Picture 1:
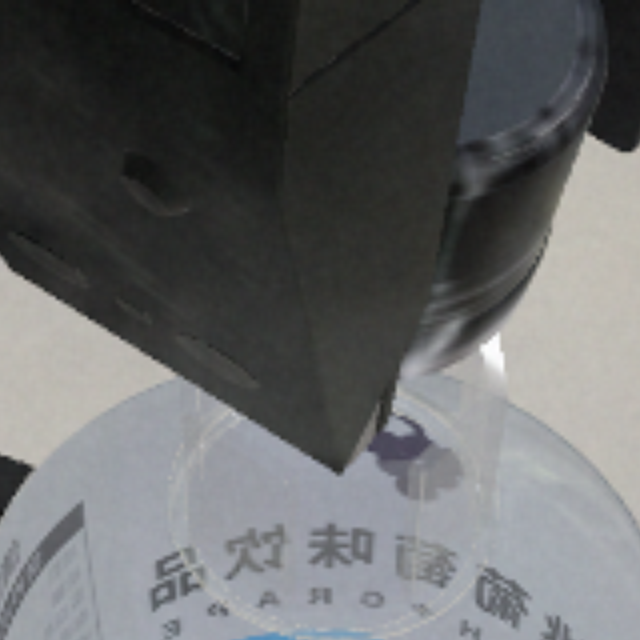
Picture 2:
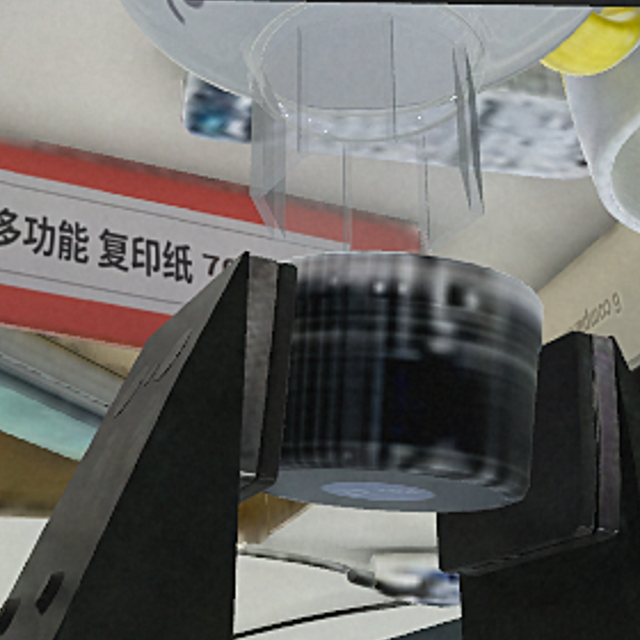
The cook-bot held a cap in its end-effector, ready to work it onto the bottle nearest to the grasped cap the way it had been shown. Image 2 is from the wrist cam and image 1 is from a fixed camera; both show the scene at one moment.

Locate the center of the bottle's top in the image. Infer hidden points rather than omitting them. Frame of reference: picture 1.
(340, 352)
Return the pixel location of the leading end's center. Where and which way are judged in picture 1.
(319, 204)
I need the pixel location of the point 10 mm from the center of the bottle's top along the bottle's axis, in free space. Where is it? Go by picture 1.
(343, 256)
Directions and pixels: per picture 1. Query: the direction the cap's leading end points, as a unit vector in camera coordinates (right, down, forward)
[-0.20, 0.46, 0.86]
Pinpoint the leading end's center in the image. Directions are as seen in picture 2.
(389, 300)
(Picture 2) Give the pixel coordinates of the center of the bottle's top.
(367, 206)
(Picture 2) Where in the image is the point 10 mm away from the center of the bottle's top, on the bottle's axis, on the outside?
(370, 285)
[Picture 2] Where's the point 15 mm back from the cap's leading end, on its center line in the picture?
(380, 440)
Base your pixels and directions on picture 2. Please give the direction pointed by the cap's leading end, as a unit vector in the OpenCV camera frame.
[0.08, -0.96, 0.29]
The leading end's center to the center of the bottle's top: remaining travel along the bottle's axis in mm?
12.9 mm
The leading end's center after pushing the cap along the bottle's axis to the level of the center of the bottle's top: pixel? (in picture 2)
(385, 196)
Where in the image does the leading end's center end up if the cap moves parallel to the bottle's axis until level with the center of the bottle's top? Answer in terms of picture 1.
(317, 331)
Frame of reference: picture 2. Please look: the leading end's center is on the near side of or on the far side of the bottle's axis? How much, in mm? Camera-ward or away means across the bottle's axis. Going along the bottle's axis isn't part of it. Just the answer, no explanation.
1.9 mm to the near side
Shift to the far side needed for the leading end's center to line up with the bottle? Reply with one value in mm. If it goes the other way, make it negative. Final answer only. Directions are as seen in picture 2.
1.9
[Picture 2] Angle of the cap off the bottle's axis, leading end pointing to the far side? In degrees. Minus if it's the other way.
-11
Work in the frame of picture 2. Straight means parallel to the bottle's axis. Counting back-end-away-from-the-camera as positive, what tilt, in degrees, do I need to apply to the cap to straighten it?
-11 degrees
